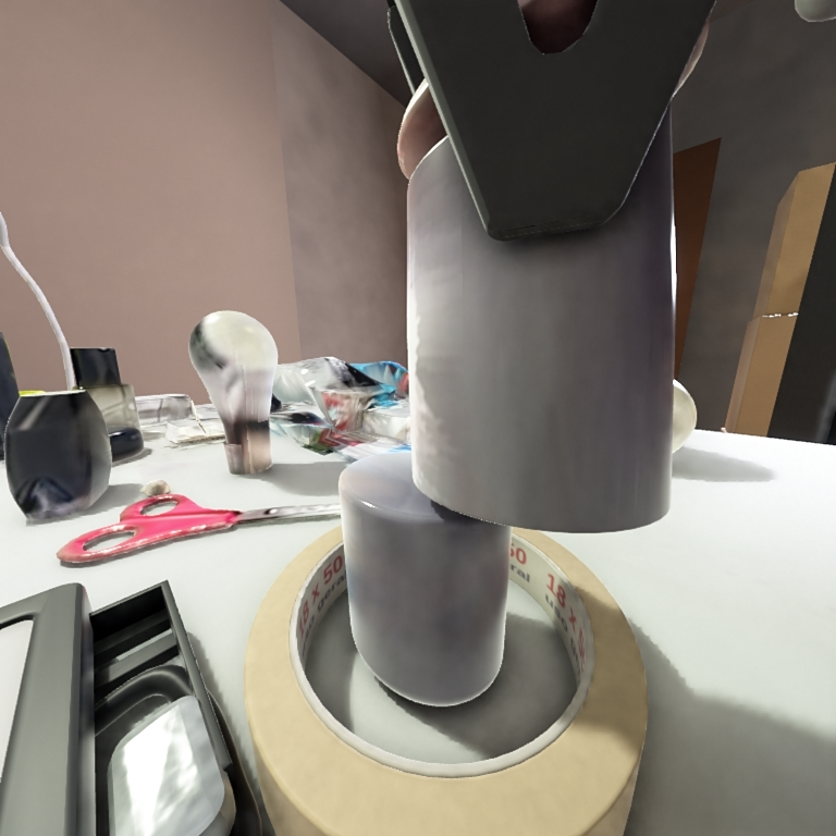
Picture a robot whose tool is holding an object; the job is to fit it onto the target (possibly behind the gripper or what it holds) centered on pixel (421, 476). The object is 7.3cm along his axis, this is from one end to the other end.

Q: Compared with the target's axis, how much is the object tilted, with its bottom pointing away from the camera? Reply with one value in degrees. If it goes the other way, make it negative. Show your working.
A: If it were straight, the object would be seen about 67° from end-on
It's seen about 68° from end-on
Its back end leans 68 - 67 = 1° away from the camera, so its bottom points towards the camera
Answer: -1

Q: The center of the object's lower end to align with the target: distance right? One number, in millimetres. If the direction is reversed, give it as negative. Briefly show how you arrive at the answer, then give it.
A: Bottom at (520, 478), target at (421, 476)
Gap along the axis ≈ 5.7 mm
Pushed straight on, it lands at (518, 503)
Its miss has a component of 97.1 px right
Scale that way ≈ 4.14 px/mm
Offset = 97.1 / 4.14 = 23.5 mm
Answer: -23.5

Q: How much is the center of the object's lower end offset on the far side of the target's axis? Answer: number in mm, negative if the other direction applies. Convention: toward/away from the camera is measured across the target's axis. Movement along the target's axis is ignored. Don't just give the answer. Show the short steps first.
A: Bottom at (520, 478), target at (421, 476)
Gap along the axis ≈ 5.7 mm
Pushed straight on, it lands at (518, 503)
Its miss has a component of 20.7 px towards the camera
Scale that way ≈ 1.81 px/mm
Offset = 20.7 / 1.81 = 11.4 mm
Answer: -11.4

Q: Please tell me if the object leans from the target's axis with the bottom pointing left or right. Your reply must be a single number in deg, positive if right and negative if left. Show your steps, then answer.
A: Bottom at (520, 478)
30 mm back along its center line: (519, 335)
If it were straight, that would be at (530, 334)
The difference has a component of 9.8 px left
At about 5.33 px/mm, that's 9.8 / 5.33 = 1.8 mm
Its back end leans asin(1.8 / 30) = 3° that way, so its bottom points right
Answer: 3

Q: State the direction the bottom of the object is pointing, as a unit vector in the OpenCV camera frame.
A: [0.07, 0.98, 0.18]

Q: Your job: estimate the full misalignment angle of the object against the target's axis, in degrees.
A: 4°
